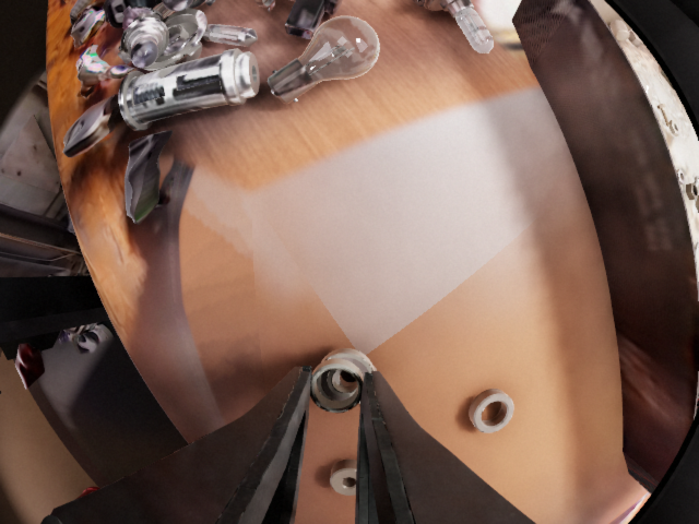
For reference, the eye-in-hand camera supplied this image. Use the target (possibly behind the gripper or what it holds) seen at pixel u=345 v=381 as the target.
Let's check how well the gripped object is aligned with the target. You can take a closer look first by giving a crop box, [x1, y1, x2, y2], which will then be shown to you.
[260, 300, 380, 420]
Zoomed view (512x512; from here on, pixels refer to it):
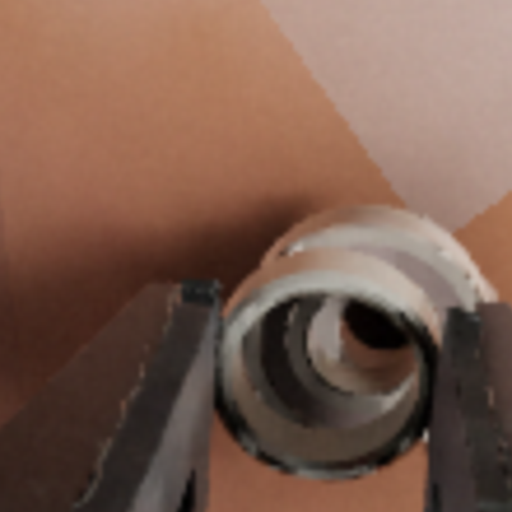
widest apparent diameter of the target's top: 254 px
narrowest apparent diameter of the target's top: 230 px
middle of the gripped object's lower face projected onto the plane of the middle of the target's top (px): (333, 319)
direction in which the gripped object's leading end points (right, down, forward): [0.01, 0.01, 1.00]
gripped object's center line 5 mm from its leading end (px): (325, 372)
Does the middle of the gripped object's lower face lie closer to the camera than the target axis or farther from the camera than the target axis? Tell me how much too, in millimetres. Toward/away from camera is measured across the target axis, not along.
2.1 mm closer
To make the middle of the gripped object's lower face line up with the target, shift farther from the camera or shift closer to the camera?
farther
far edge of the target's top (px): (353, 457)
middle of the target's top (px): (365, 345)
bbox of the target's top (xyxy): [238, 226, 491, 456]
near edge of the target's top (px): (377, 225)
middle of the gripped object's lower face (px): (328, 348)
